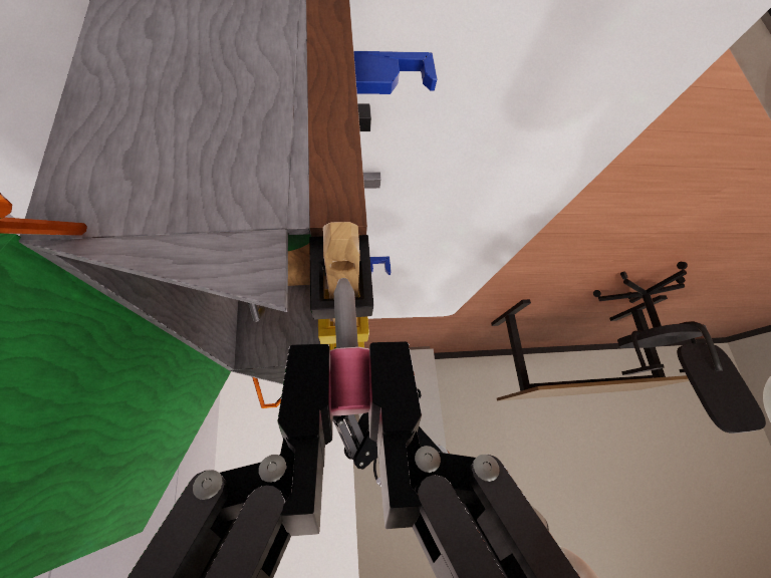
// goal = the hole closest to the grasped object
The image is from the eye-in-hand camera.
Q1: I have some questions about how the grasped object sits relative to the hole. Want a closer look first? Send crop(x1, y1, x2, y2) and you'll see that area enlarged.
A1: crop(260, 210, 460, 410)
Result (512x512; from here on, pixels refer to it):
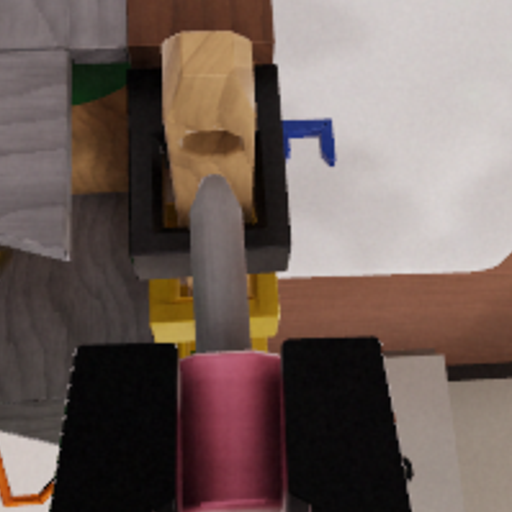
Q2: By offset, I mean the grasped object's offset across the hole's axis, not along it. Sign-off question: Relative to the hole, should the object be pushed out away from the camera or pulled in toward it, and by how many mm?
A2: Out away from the camera, 4 mm
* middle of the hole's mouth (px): [211, 145]
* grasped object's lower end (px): [213, 177]
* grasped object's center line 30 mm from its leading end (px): [231, 492]
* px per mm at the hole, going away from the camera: 4.1
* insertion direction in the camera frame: [-0.09, -0.93, 0.37]
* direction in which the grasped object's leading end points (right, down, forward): [-0.09, -0.92, 0.38]
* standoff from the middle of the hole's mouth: 5 mm
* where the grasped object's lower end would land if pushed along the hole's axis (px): [211, 127]
